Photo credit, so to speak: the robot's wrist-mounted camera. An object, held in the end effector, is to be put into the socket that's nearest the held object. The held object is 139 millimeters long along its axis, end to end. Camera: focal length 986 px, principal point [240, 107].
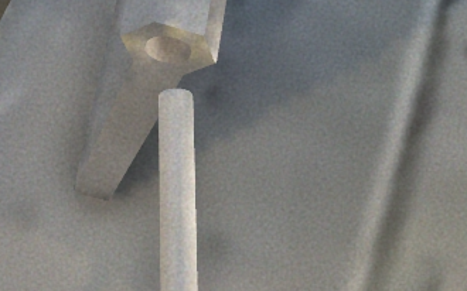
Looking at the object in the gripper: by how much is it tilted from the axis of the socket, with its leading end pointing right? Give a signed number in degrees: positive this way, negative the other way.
-11
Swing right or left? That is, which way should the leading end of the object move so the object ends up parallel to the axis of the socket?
right
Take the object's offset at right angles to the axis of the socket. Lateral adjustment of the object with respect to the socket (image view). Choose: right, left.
Left
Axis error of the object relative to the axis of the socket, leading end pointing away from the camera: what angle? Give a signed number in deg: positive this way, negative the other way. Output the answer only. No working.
-8
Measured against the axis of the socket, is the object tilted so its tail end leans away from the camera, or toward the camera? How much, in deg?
away, 8°
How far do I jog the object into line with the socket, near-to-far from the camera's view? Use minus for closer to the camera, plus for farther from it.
+3 mm
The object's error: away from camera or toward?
Toward the camera.
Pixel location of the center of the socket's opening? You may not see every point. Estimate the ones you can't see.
[168, 49]
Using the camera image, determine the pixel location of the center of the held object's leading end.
[175, 93]
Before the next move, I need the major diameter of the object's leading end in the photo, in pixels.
34 px
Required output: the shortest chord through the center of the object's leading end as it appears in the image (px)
12 px
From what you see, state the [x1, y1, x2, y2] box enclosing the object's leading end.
[158, 86, 192, 99]
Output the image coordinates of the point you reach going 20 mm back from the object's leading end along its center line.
[179, 247]
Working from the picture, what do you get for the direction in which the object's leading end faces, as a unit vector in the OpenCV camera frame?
[-0.04, -0.94, 0.34]
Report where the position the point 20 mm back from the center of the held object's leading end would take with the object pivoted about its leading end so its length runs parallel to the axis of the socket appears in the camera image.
[148, 238]
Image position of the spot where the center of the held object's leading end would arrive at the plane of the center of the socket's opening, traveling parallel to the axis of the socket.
[184, 42]
